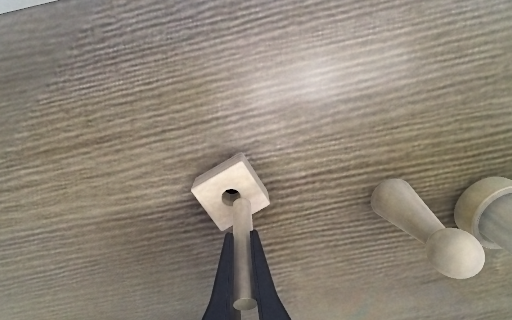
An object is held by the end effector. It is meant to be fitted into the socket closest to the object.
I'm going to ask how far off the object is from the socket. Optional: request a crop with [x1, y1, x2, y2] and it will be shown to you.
[210, 170, 310, 270]
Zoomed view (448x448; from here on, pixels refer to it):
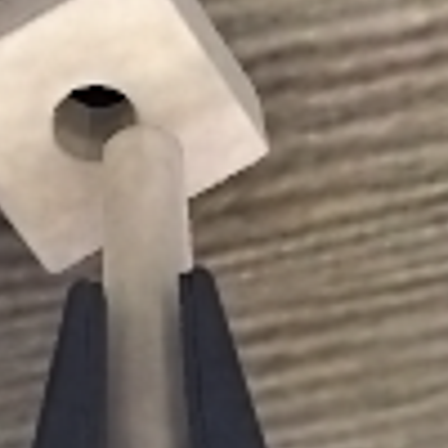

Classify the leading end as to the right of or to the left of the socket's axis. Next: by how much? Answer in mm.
Right, 5.3 mm

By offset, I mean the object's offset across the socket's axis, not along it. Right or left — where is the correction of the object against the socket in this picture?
Left

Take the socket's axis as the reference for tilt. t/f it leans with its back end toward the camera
false
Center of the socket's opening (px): (95, 126)
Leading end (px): (143, 150)
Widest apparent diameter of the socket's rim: 87 px
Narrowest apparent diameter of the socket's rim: 77 px
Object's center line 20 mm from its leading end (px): (150, 301)
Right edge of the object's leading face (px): (183, 150)
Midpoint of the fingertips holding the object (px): (151, 310)
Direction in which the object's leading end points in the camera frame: [-0.07, -0.60, 0.79]
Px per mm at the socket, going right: 8.9
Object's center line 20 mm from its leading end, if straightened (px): (144, 250)
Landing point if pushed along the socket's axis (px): (142, 128)
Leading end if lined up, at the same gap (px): (94, 149)
